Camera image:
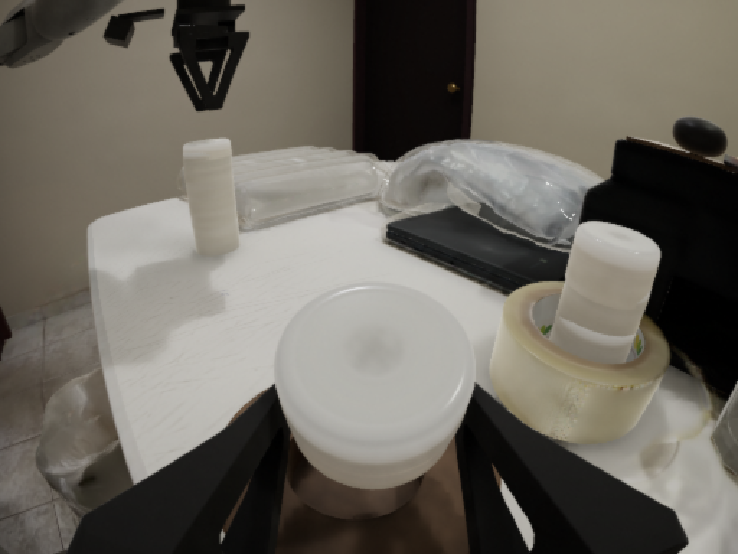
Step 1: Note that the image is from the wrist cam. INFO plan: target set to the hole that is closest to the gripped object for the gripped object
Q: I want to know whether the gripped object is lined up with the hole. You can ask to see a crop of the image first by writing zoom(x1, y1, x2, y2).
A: zoom(210, 184, 580, 554)
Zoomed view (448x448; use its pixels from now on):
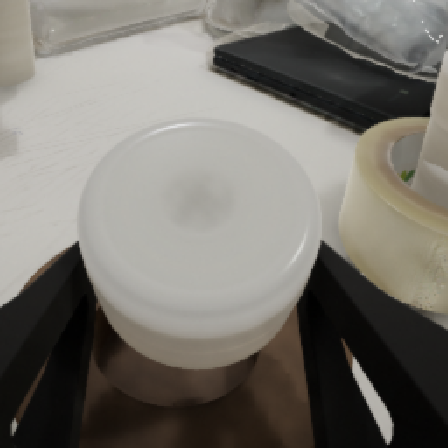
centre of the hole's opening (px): [175, 332]
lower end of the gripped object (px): [197, 272]
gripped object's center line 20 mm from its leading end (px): [199, 236]
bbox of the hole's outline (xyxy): [89, 271, 261, 406]
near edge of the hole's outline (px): [173, 407]
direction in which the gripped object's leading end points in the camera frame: [-0.01, 0.71, 0.70]
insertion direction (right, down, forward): [-0.02, 0.89, 0.45]
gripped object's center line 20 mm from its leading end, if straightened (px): [199, 216]
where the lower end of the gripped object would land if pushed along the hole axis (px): [194, 341]
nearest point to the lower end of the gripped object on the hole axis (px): [174, 262]

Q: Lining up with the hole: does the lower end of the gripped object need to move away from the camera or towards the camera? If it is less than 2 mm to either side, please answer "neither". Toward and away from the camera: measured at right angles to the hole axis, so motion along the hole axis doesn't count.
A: away

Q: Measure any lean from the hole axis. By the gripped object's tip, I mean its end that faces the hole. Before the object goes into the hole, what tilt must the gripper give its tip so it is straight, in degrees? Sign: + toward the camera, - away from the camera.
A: +18°

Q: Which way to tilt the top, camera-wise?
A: Away from the camera.

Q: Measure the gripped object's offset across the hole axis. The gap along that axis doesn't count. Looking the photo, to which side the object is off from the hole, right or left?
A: Right

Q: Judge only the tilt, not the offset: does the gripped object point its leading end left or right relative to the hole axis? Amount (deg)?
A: 0°
